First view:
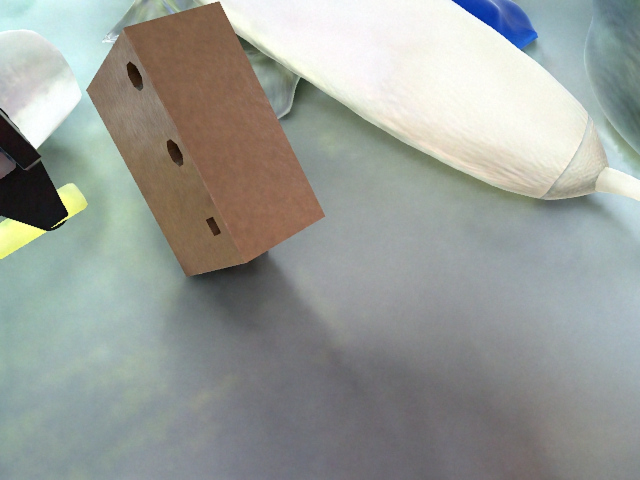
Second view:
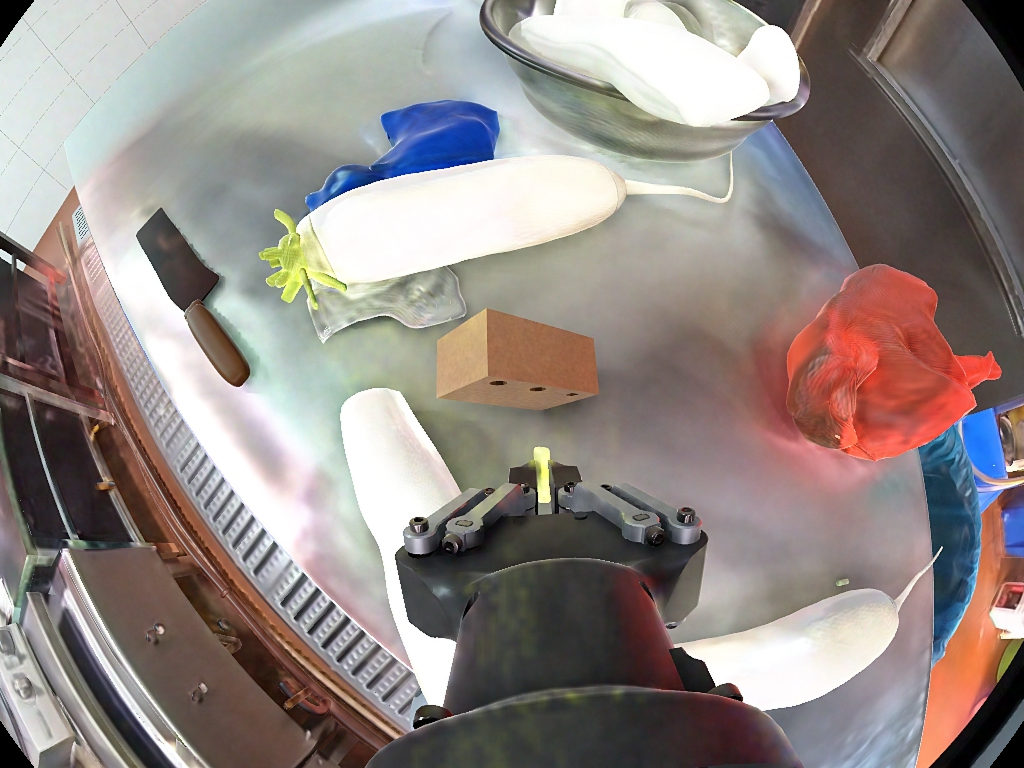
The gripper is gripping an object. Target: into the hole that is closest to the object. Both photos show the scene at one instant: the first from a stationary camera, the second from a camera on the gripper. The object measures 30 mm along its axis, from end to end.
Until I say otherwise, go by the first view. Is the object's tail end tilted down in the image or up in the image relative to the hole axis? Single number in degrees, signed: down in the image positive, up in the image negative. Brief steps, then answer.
Leading end at (82, 192)
20 mm back along its center line: (18, 230)
If it were straight, that would be at (13, 221)
The difference has a component of 10.1 px down in the image
At about 3.71 px/mm, that's 10.1 / 3.71 = 2.7 mm
Its tail end leans asin(2.7 / 20) = 8° that way, so its leading end points up in the image
Final answer: 8
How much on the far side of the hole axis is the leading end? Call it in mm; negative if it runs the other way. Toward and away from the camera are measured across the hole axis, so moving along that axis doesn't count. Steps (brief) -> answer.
The first view: leading end at (82, 192), hole at (174, 152)
The second view: leading end at (541, 447), hole at (537, 389)
Let g be the gap along the axis, d the offset away from the first view's camera, and s the offset downward in the first view
s ≈ 0.0 mm
In the first view it looks 29.2 mm out along the axis: 0.91 g + 0.41 d = 29.2
In the second view it looks 0.1 mm across the axis (right is positive): -0.74 d + 0.68 s = 0.1
Solving: g = 32.1 mm, d = -0.1 mm
Final answer: -0.1
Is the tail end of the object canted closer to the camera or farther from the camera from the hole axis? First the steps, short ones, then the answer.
If it were straight, the object would be seen about 75° from end-on
It's seen about 83° from end-on
Its tail end leans 83 - 75 = 8° farther from the camera, so its leading end points closer to the camera
Final answer: farther
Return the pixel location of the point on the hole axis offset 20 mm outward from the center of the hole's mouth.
(119, 176)
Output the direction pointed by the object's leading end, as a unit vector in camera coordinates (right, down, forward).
[0.74, -0.56, 0.38]
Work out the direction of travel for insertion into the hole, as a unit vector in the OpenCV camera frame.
[0.72, -0.44, 0.54]
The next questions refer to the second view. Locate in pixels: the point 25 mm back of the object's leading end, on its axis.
(542, 492)
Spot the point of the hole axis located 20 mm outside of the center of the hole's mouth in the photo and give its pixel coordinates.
(539, 425)
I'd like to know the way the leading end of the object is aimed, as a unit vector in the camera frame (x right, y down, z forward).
[-0.04, -1.00, 0.06]
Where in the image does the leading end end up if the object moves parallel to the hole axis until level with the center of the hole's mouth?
(537, 389)
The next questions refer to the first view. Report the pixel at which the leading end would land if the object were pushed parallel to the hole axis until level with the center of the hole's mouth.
(175, 152)
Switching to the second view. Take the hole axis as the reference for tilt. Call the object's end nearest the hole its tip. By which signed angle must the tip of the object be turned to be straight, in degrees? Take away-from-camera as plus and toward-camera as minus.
+12°
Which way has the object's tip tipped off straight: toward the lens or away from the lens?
Toward the lens, by 12°.
